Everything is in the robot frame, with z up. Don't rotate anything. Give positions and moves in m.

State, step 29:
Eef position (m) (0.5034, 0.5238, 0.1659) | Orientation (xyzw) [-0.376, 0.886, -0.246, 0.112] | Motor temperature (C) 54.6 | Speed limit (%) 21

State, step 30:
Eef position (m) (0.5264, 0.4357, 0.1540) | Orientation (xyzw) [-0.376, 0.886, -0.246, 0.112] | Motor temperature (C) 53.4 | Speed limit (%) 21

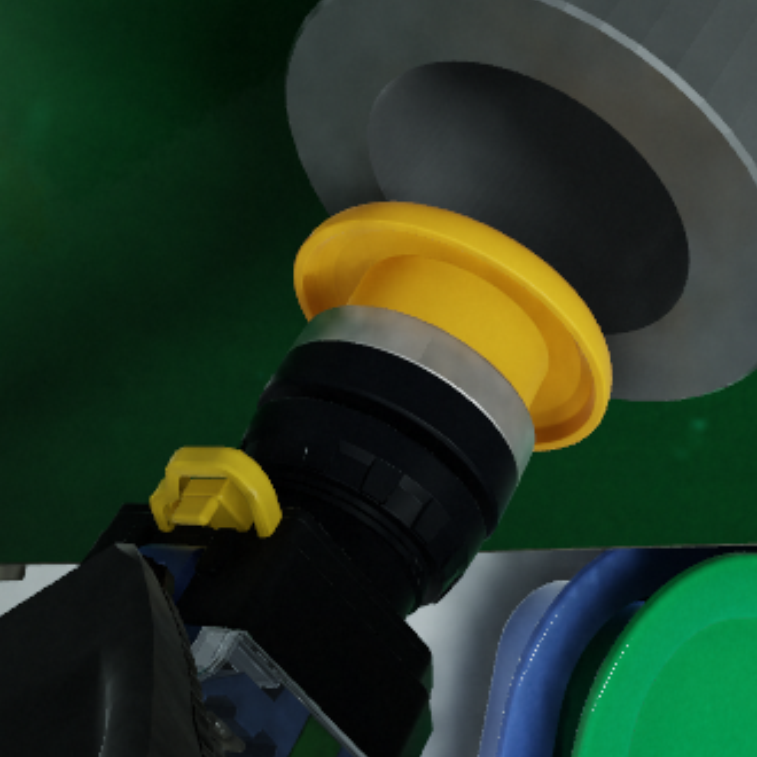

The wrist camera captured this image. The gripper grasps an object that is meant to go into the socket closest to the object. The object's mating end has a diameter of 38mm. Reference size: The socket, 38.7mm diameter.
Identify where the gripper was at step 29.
(0.5034, 0.5238, 0.1659)

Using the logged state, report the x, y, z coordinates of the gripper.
(0.5264, 0.4357, 0.1540)

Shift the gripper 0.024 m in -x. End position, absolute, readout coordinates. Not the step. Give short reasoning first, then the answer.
Now at (0.5264, 0.4357, 0.1540)
Move by (-0.0240, 0.0000, 0.0000)
x: 0.5264 - 0.0240 = 0.5024
y: 0.4357 + 0.0000 = 0.4357
z: 0.1540 + 0.0000 = 0.1540
So: (0.5024, 0.4357, 0.1540)
